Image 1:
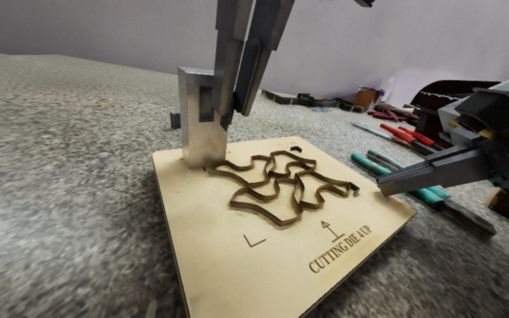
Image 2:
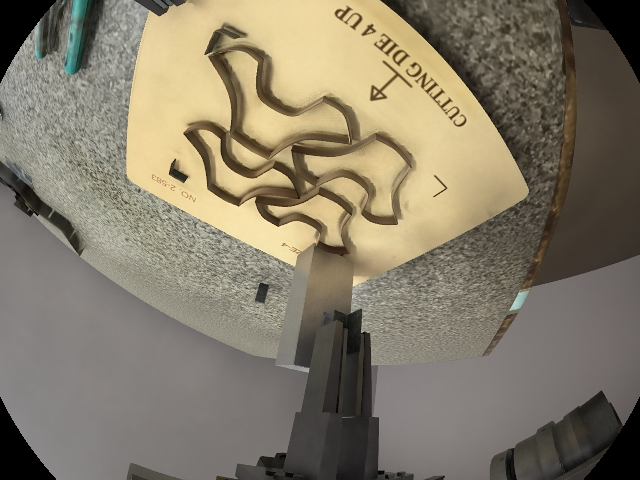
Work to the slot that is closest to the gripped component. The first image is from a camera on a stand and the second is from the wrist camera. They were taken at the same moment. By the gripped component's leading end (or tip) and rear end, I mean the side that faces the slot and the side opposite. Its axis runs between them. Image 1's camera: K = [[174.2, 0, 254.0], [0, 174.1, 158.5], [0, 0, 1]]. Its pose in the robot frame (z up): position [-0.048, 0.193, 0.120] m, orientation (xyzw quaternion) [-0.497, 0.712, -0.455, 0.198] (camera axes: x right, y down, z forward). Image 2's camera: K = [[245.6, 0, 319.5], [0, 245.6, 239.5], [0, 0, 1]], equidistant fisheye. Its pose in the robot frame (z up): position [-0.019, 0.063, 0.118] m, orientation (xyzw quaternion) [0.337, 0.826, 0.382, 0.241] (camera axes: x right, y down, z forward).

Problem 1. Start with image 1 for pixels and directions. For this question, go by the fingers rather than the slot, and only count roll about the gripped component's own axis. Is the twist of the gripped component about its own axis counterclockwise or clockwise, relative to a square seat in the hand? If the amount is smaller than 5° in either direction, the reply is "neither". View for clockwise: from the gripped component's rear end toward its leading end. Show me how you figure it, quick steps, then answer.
Across its leading end, its midline runs from (225, 123) to (232, 91)
Square in the fingers, that would run from (225, 123) to (231, 91)
So it's rolled about 0°
So: neither
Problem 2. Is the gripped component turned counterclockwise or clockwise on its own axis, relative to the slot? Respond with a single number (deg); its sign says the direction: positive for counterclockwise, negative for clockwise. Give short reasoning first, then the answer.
Across its leading end, its midline runs from (225, 123) to (232, 91)
Matched to the slot, that would run from (226, 123) to (230, 90)
So it's rolled about 4° clockwise
So: -4
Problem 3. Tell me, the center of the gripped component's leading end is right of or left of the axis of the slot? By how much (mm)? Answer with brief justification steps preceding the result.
Leading end at (228, 108), slot at (207, 105)
Gap along the axis ≈ 20.5 mm
Pushed straight in, it lands at (217, 100)
Its miss has a component of 10.7 px right
Scale that way ≈ 1.21 px/mm
Offset = 10.7 / 1.21 = 8.8 mm
So: 8.8 mm right
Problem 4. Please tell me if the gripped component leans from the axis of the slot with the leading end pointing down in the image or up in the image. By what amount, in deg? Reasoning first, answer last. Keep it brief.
Leading end at (228, 108)
10 mm back along its center line: (234, 114)
If it were straight, that would be at (234, 112)
The difference has a component of 1.5 px down in the image
At about 1.39 px/mm, that's 1.5 / 1.39 = 1.1 mm
Its rear end leans asin(1.1 / 10) = 6° that way, so its leading end points up in the image
So: 6° up
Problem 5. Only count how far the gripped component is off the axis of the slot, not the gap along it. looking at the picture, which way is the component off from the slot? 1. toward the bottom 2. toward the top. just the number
2
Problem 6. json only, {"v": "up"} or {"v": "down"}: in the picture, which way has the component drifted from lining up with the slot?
{"v": "up"}
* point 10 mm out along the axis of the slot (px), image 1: (211, 109)
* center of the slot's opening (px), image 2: (329, 335)
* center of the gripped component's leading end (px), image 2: (338, 333)
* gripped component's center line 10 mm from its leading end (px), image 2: (351, 328)
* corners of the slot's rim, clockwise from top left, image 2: (323, 311), (339, 316), (334, 359), (317, 355)
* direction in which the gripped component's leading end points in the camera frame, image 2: [-0.58, 0.51, 0.63]
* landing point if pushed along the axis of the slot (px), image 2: (317, 338)
